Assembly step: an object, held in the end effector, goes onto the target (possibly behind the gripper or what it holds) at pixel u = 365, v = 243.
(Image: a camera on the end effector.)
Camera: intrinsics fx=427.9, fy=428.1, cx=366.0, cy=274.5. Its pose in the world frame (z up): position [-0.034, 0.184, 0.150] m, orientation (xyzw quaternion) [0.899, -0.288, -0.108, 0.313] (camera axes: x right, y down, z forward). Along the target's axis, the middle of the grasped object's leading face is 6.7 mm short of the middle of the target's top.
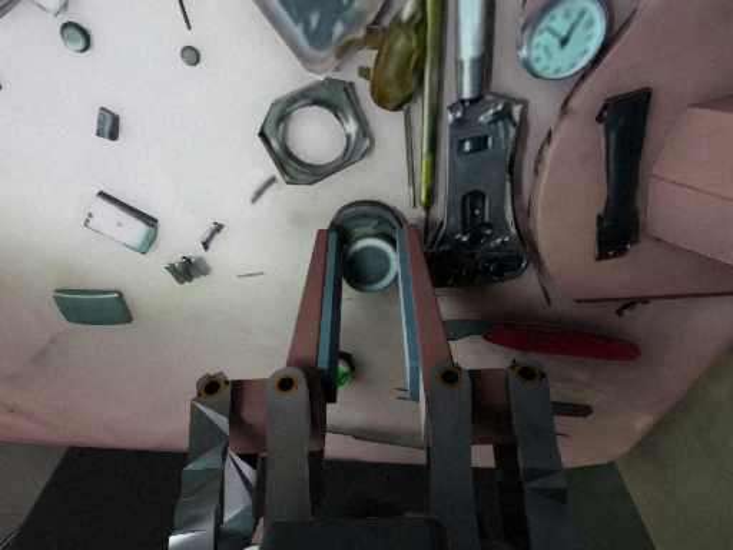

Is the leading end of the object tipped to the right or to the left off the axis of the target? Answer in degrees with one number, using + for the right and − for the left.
1
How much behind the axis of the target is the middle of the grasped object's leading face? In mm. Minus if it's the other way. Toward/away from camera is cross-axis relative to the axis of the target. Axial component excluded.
4.8
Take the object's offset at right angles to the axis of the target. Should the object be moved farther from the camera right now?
No
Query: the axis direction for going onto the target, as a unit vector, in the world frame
[0.00, 0.00, -1.00]
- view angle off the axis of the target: 34 degrees
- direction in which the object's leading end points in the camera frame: [0.02, -0.29, 0.96]
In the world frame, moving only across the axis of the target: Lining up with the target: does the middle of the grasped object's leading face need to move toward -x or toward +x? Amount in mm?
+x, 1.4 mm
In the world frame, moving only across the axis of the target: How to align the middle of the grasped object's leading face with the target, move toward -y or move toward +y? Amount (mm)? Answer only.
+y, 4.9 mm
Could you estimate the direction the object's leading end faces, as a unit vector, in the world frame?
[-0.21, -0.31, -0.93]
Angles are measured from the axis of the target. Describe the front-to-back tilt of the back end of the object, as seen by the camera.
Leaning toward the camera
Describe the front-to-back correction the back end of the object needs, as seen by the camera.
Leaning away from the camera
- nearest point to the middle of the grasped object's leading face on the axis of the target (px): (365, 253)
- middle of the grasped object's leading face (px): (370, 263)
